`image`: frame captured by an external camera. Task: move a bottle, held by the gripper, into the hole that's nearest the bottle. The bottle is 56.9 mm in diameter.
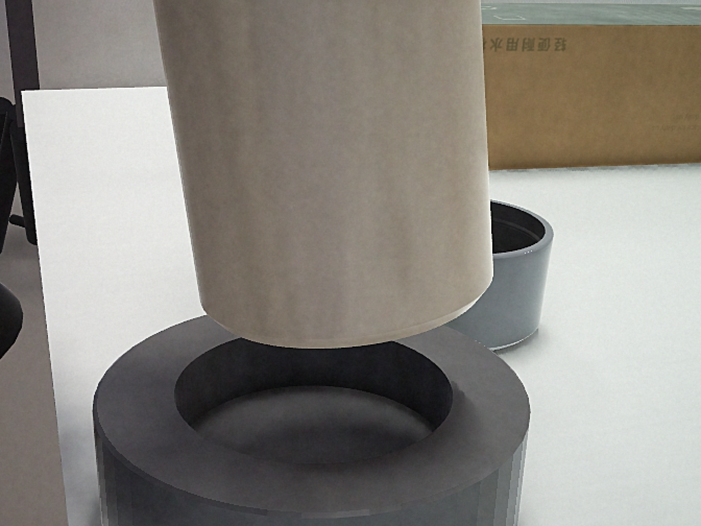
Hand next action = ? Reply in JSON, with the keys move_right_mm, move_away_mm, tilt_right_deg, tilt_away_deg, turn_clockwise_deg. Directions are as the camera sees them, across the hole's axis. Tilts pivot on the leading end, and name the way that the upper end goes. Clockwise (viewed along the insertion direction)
{"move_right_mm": -6.2, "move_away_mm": 4.7, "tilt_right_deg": 7, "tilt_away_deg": -3, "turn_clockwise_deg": 0}
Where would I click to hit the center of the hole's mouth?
(314,387)
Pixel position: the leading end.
(348,294)
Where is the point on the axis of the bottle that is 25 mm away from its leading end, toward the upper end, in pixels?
(335,170)
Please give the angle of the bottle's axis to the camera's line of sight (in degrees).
69
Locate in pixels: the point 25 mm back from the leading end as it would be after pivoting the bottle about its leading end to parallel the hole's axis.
(352,171)
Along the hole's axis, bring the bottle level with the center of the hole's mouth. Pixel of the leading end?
(344,399)
